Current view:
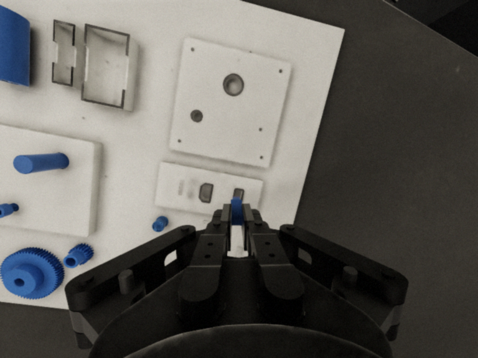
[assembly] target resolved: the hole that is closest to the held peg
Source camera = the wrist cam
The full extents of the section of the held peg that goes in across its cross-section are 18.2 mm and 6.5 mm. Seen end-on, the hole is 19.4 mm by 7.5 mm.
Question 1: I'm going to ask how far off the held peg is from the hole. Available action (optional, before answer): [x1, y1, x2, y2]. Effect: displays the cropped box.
[180, 160, 280, 260]
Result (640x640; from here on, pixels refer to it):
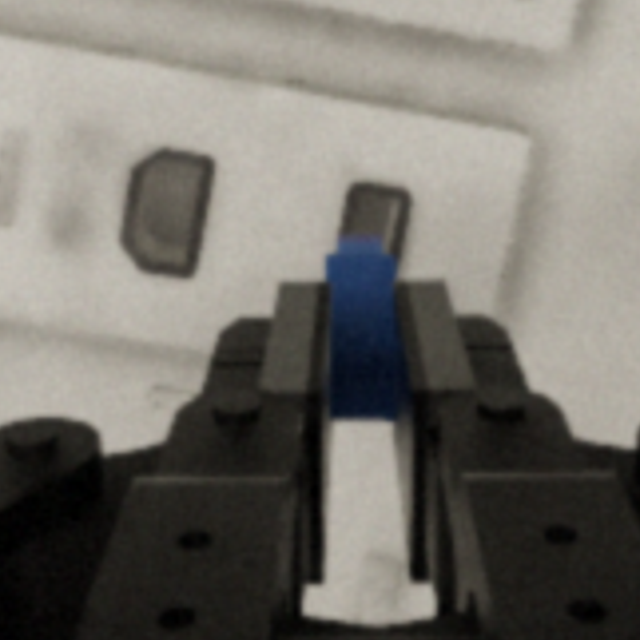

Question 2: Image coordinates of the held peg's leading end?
[359, 292]

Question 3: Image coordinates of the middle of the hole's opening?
[369, 248]

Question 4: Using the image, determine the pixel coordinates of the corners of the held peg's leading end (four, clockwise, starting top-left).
[337, 235], [382, 235], [380, 347], [337, 347]

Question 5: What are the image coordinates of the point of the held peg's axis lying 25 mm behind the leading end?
[362, 380]

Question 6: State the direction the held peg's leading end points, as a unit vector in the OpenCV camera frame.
[-0.03, -0.31, 0.95]

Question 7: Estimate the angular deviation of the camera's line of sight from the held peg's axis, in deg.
26°

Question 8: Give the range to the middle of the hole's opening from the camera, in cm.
21.8 cm

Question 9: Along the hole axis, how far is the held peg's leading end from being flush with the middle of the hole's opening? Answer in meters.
0.0403 m

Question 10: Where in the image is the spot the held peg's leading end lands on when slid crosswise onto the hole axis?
[382, 326]

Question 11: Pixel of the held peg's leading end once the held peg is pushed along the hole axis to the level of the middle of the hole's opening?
[350, 219]

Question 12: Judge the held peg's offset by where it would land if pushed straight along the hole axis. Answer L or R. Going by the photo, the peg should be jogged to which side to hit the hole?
R

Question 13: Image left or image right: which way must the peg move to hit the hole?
Image right

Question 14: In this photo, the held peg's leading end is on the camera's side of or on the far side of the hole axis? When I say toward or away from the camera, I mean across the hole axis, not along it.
Camera's side

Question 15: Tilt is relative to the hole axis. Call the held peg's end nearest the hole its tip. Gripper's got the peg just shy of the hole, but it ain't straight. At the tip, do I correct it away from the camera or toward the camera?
Away

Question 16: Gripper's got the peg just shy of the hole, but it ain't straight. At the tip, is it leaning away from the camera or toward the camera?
Toward

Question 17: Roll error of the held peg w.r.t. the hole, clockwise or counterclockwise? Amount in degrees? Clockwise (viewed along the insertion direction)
Counterclockwise, 11°

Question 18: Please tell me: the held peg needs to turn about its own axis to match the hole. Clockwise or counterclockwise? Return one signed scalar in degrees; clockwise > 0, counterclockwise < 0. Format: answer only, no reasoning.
11
